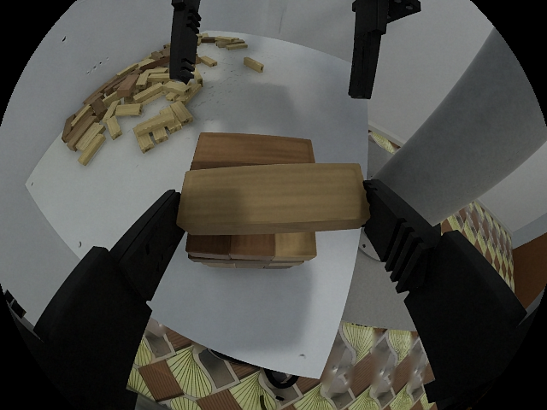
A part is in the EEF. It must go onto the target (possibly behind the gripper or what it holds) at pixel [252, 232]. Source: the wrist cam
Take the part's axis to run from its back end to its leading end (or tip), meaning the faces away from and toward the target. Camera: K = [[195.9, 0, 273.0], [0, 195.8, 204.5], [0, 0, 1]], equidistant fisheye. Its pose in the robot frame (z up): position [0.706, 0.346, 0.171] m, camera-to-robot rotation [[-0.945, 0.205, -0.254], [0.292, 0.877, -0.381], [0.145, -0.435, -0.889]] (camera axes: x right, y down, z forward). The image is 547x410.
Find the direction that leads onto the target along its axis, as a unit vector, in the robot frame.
[0.00, 0.00, -1.00]

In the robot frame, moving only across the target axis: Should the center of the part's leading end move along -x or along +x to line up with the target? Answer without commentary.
+x

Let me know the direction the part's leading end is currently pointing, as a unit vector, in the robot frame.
[-0.18, 0.02, -0.98]

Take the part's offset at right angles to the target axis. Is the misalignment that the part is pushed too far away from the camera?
Yes

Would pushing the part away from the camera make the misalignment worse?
Yes

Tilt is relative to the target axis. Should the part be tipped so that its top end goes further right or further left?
right

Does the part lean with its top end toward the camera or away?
toward

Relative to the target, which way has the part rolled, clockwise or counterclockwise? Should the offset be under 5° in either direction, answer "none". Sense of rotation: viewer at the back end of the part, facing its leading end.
none

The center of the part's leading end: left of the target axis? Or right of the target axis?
Right

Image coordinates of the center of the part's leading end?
(273, 206)

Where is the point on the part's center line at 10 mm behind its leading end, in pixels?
(272, 195)

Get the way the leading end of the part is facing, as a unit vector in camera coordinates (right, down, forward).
[0.04, 0.41, 0.91]

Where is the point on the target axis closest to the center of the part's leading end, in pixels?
(255, 212)

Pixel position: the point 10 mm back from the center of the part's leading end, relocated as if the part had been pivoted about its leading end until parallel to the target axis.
(278, 194)

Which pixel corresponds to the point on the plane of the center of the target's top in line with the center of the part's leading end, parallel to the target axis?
(266, 227)
